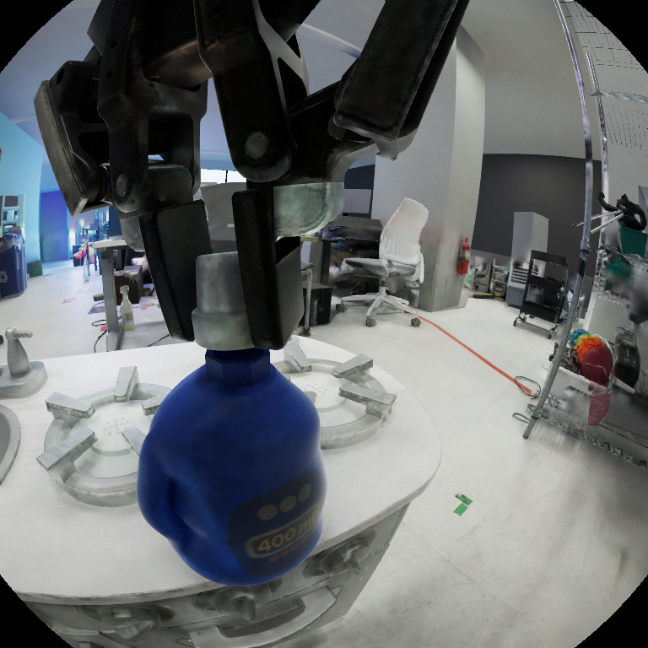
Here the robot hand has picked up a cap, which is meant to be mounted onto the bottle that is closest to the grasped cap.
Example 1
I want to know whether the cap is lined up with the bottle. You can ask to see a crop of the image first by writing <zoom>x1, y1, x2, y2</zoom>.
<zoom>160, 220, 320, 380</zoom>
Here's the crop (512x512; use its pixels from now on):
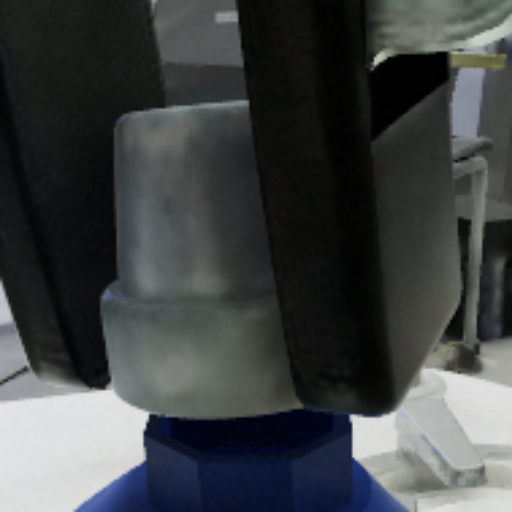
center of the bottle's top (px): (249, 413)
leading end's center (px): (247, 371)
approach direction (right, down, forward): [-0.08, 0.95, 0.31]
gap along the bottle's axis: 3.3 mm
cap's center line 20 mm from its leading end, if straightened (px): (247, 147)
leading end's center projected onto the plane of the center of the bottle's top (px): (249, 406)
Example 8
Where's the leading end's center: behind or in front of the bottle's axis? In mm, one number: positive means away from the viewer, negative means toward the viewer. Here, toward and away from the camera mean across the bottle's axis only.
1.7
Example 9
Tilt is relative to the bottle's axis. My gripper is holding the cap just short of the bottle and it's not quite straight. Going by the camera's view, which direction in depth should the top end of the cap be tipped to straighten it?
Toward the camera
